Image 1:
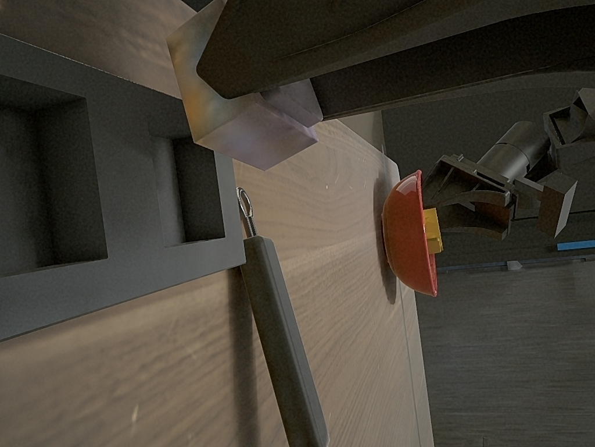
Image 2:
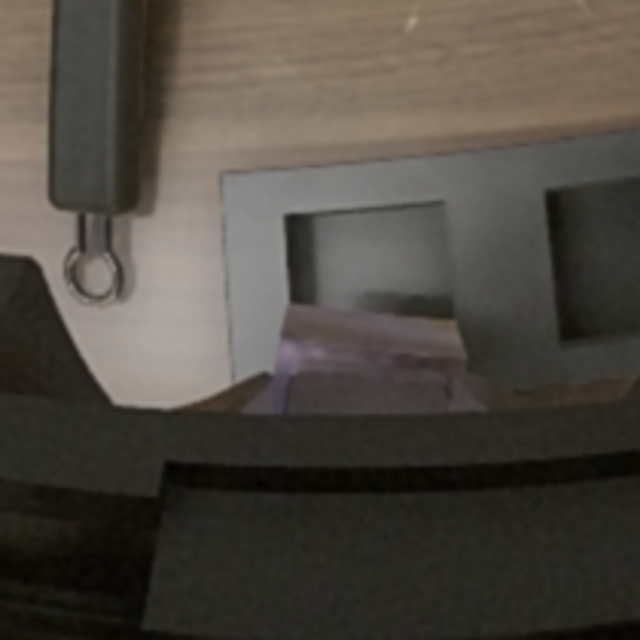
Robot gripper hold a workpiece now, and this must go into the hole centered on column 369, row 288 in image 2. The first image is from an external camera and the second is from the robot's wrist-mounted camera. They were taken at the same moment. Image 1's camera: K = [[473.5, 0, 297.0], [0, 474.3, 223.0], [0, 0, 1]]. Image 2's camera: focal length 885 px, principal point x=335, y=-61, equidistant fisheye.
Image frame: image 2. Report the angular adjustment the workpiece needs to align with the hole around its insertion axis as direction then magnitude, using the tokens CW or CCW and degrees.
CCW 13
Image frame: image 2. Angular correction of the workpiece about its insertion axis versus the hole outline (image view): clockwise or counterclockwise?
counterclockwise
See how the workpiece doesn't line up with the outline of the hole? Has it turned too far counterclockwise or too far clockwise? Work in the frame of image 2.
clockwise
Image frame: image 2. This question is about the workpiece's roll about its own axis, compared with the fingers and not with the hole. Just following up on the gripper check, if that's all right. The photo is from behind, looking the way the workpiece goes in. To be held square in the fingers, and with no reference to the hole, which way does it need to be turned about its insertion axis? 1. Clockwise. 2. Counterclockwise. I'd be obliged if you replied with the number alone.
2
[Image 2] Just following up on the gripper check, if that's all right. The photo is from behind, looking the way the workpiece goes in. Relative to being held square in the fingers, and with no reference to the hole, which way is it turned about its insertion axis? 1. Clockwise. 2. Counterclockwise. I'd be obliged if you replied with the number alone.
1
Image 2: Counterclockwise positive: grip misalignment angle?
-7°
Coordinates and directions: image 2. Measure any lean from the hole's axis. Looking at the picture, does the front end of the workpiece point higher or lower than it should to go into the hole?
higher
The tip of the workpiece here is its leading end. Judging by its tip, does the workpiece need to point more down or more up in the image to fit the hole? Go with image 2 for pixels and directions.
down
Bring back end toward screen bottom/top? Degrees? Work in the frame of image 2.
Toward screen top, 16°
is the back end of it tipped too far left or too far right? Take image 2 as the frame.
right
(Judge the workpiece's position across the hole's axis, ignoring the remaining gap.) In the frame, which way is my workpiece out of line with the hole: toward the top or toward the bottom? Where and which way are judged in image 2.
bottom
